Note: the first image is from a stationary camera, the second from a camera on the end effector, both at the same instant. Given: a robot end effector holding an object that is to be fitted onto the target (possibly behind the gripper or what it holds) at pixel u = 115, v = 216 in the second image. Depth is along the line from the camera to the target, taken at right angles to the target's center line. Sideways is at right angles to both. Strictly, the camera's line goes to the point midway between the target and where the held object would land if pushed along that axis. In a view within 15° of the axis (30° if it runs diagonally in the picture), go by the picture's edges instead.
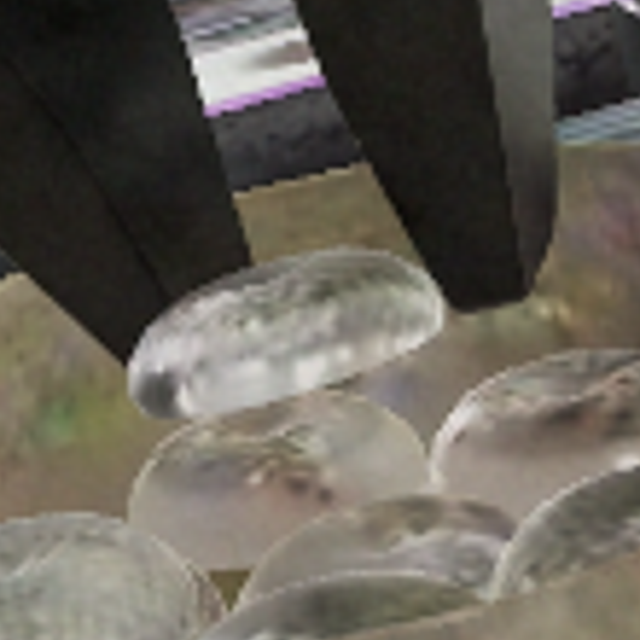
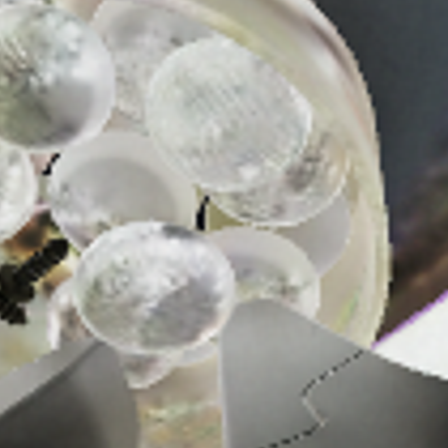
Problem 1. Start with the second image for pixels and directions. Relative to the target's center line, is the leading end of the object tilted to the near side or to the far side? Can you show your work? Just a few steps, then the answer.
Leading end at [153, 284]
10 mm back along its center line: [152, 354]
If it were straight, that would be at [133, 343]
The difference has a component of 4.7 px to the far side
At about 8.73 px/mm, that's 4.7 / 8.73 = 0.5 mm
Its rear end leans asin(0.5 / 10) = 3° that way, so its leading end points to the near side
Answer: near side
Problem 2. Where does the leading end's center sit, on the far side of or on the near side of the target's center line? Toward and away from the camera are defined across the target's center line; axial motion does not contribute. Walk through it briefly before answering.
The second image: leading end at [153, 284], target at [115, 216]
The first image: leading end at [292, 363], target at [380, 536]
Let g be the gap along the axis, d the offset away from the second image's camera, and s the offset to the right in the second image
s ≈ 5.9 mm
In the second image it looks 4.6 mm out along the axis: 0.53 g + 0.85 d - 0.04 s = 4.6
In the first image it looks 8.6 mm out along the axis: 0.91 g + 0.24 d + 0.34 s = 8.6
Solving: g = 6.9 mm, d = 1.4 mm
Answer: far side
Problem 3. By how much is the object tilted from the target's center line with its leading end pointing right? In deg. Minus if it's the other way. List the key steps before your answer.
Leading end at [153, 284]
10 mm back along its center line: [152, 354]
If it were straight, that would be at [133, 343]
The difference has a component of 21.7 px right
At about 11.29 px/mm, that's 21.7 / 11.29 = 1.9 mm
Its rear end leans asin(1.9 / 10) = 11° that way, so its leading end points left
Answer: -11
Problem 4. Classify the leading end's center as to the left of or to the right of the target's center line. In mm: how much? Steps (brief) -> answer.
Leading end at [153, 284], target at [115, 216]
Gap along the axis ≈ 6.9 mm
Pushed straight on, it lands at [165, 248]
Its miss has a component of 58.6 px right
Scale that way ≈ 9.91 px/mm
Offset = 58.6 / 9.91 = 5.9 mm
Answer: right, 5.9 mm
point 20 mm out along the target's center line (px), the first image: [283, 127]
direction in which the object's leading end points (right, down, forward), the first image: [0.29, 0.95, -0.07]
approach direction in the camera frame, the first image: [0.23, 0.96, 0.12]
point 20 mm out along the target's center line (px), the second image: [66, 327]
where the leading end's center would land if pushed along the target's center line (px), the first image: [324, 496]
